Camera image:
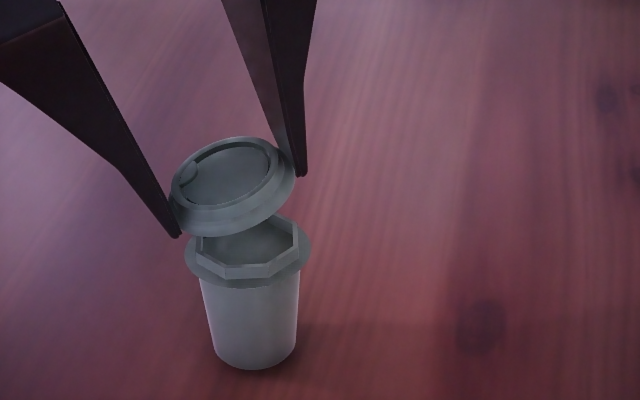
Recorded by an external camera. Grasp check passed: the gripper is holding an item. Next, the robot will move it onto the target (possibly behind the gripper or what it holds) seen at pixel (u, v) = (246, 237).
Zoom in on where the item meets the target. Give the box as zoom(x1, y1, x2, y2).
zoom(140, 90, 360, 310)
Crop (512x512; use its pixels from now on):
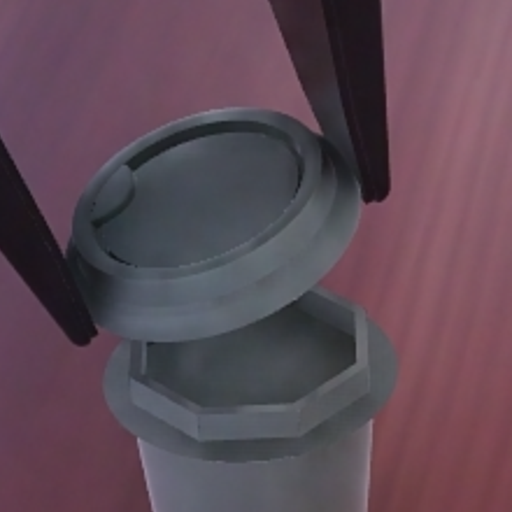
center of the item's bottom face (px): (215, 236)
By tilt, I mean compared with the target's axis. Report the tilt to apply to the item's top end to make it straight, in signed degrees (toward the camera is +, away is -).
-5°
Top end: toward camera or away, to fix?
away
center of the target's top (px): (248, 342)
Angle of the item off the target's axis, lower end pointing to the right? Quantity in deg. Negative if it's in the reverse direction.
15
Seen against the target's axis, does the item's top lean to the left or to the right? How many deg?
15° left
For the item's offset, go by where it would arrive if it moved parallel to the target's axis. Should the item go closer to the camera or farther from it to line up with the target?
Closer
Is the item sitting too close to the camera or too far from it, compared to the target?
Too far
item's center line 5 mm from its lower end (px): (202, 204)
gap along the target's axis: 14.0 mm
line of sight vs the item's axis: 54°
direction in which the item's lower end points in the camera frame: [0.27, 0.74, 0.62]
